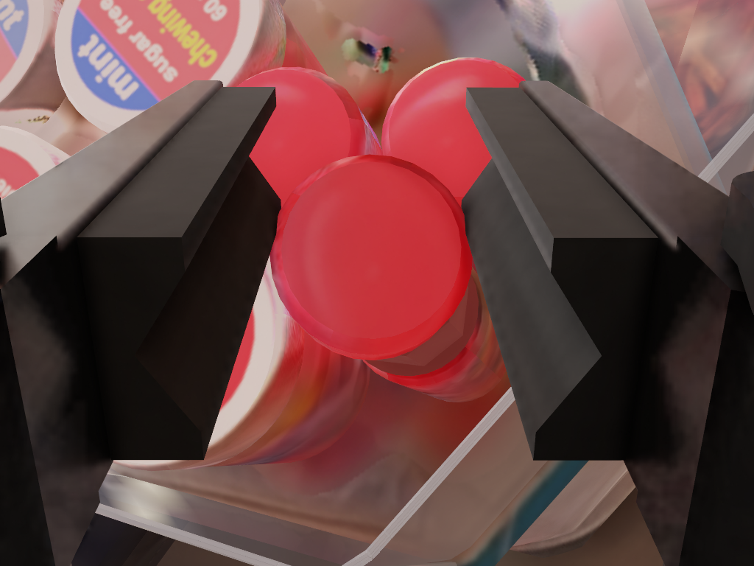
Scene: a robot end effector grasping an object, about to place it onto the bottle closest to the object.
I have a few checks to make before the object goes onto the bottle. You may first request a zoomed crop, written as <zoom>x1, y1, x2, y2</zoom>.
<zoom>240, 170, 500, 430</zoom>
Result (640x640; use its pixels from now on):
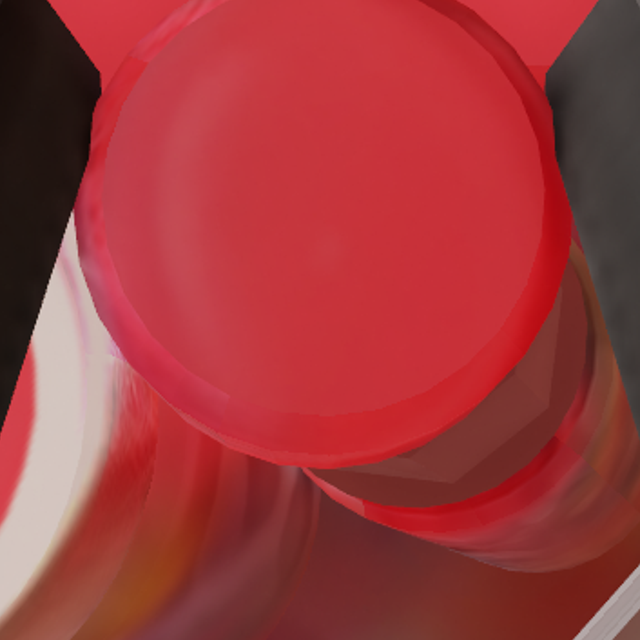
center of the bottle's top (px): (365, 291)
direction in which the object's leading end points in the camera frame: [-0.01, 0.14, 0.99]

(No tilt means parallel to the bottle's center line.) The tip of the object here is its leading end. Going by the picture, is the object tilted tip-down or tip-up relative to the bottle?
tip-up

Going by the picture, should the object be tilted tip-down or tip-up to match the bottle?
tip-down
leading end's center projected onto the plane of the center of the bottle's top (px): (346, 269)
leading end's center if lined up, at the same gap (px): (342, 272)
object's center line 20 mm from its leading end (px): (323, 192)

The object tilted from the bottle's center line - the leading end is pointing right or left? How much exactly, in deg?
left, 14 deg
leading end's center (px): (323, 248)

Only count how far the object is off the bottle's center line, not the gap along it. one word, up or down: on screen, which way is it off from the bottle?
up

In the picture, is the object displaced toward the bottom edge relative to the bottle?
No

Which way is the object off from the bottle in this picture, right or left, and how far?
Left, 1.3 mm

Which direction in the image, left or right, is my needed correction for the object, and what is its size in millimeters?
Right, 1.3 mm
